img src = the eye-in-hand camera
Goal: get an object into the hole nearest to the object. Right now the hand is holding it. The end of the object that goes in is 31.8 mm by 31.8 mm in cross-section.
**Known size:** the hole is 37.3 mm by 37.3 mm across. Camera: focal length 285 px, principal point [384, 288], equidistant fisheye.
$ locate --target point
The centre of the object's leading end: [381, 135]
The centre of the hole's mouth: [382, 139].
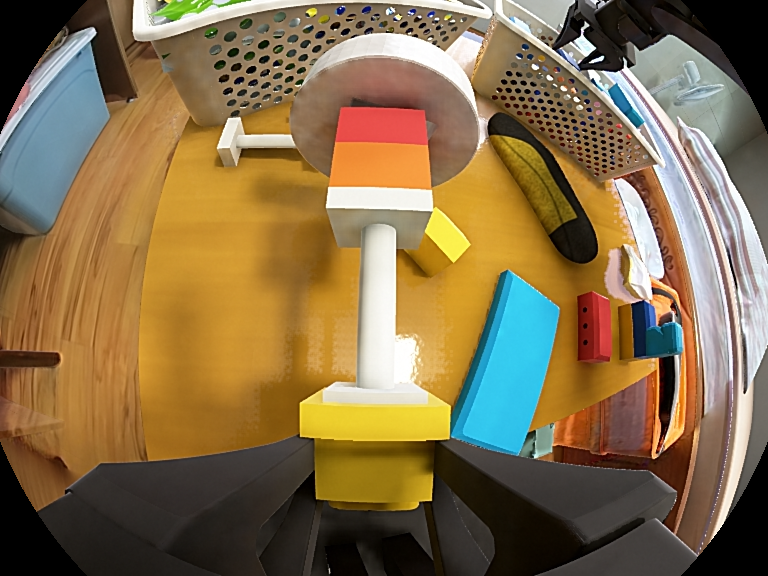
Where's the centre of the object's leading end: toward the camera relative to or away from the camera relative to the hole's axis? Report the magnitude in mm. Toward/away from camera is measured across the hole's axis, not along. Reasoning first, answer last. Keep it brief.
Leading end at [381, 135], hole at [382, 139]
Gap along the axis ≈ 4.3 mm
Pushed straight in, it lands at [382, 129]
Its miss has a component of 10.4 px toward the camera
Scale that way ≈ 1.61 px/mm
Offset = 10.4 / 1.61 = 6.5 mm
Answer: toward, 6.5 mm
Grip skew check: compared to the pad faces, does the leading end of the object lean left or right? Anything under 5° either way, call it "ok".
ok
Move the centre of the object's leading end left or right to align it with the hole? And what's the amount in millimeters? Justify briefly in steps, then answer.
Leading end at [381, 135], hole at [382, 139]
Gap along the axis ≈ 4.3 mm
Pushed straight in, it lands at [382, 129]
Its miss has a component of 1.7 px left
Scale that way ≈ 2.28 px/mm
Offset = 1.7 / 2.28 = 0.7 mm
Answer: right, 0.7 mm
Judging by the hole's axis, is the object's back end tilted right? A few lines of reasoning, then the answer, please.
Leading end at [381, 135]
50 mm back along its center line: [378, 241]
If it were straight, that would be at [366, 237]
The difference has a component of 12.8 px right
At about 2.96 px/mm, that's 12.8 / 2.96 = 4.3 mm
Its back end leans asin(4.3 / 50) = 5° that way, so its leading end points left
Answer: yes
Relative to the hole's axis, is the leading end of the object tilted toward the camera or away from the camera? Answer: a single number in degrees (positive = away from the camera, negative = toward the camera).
-3
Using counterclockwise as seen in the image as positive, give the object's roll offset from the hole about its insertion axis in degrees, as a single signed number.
16
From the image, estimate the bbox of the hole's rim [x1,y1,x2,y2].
[334, 97, 438, 174]
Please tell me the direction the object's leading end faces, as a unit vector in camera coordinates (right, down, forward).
[0.02, -0.97, 0.24]
